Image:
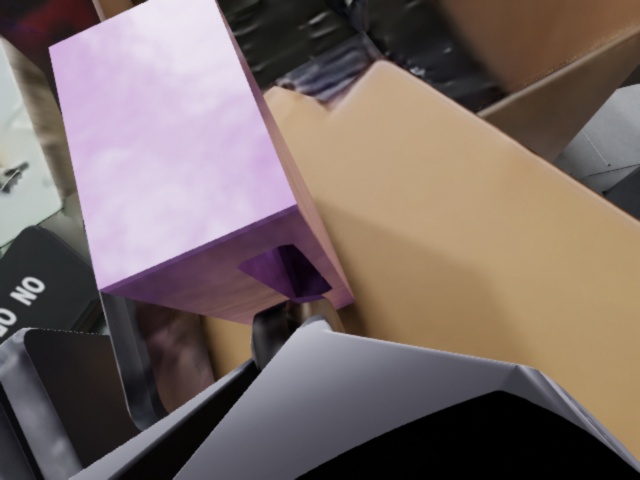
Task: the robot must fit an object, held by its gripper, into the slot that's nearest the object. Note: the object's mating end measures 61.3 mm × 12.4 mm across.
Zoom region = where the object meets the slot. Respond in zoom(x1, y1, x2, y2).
zoom(180, 200, 370, 390)
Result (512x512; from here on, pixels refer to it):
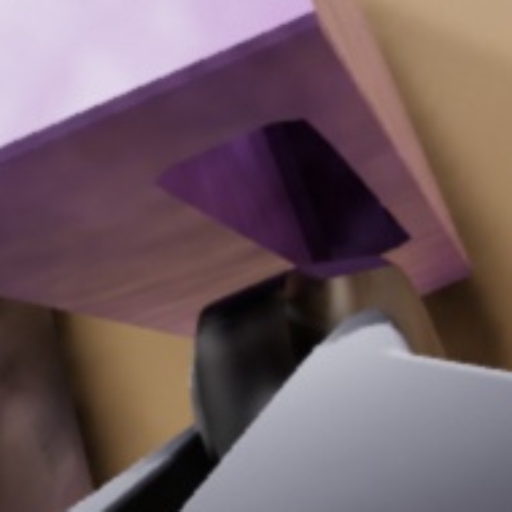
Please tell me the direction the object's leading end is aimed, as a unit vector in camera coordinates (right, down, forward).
[-0.39, -0.91, 0.16]
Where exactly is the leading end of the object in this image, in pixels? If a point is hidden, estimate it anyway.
(306, 273)
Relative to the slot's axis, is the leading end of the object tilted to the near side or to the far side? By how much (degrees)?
Near side, 9.1°
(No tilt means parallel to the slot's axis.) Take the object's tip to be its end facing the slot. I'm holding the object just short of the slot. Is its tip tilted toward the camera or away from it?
Toward the camera.
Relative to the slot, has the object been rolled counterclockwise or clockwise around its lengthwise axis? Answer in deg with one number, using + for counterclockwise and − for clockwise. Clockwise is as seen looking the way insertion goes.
3.7
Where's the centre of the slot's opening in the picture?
(313, 217)
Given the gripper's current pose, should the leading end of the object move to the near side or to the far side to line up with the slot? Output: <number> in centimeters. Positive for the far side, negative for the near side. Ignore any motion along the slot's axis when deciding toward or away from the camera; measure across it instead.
-0.2
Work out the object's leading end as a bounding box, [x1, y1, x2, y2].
[191, 248, 383, 308]
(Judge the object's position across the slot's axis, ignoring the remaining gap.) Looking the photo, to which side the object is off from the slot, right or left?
Left
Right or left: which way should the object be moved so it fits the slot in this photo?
right
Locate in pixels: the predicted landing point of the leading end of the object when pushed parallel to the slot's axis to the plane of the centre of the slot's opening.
(290, 230)
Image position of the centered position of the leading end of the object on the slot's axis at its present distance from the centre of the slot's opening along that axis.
(330, 261)
